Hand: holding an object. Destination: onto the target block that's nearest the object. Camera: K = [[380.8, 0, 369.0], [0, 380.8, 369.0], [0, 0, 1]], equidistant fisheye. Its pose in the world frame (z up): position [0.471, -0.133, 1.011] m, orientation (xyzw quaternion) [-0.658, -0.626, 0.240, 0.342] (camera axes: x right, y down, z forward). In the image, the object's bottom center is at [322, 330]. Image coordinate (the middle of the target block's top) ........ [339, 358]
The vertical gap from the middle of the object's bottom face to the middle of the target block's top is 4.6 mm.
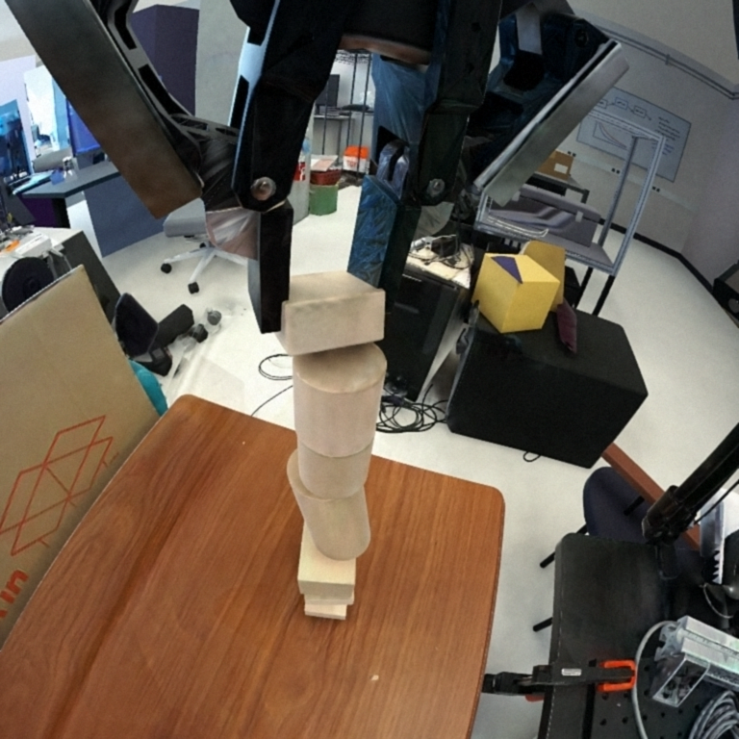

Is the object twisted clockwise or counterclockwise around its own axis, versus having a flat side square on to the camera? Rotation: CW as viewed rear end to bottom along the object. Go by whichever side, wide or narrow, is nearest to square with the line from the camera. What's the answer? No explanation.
Counterclockwise

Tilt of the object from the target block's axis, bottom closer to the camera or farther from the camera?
Closer

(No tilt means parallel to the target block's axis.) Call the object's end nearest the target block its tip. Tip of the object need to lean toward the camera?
No

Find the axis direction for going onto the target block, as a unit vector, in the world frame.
[0.00, 0.00, -1.00]

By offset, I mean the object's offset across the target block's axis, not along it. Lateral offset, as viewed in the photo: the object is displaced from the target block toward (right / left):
Left

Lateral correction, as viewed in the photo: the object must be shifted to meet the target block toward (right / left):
Right

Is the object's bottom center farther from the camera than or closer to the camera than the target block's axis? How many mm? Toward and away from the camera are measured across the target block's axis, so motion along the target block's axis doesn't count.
7.4 mm farther

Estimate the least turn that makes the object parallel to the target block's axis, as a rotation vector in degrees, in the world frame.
[-4, 14, 0]

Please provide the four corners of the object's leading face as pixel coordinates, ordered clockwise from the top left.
[266, 322], [347, 309], [387, 340], [288, 358]

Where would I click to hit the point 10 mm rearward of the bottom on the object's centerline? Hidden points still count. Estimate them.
[321, 299]

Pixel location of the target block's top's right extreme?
[387, 361]

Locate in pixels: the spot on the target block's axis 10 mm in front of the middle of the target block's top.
[342, 331]

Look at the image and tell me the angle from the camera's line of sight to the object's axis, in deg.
68

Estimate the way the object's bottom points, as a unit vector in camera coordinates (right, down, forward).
[-0.02, 0.89, 0.47]

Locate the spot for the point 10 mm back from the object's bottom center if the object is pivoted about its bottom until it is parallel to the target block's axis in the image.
[323, 302]

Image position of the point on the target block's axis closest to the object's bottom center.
[340, 346]

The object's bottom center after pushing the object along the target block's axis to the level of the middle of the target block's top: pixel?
[321, 342]
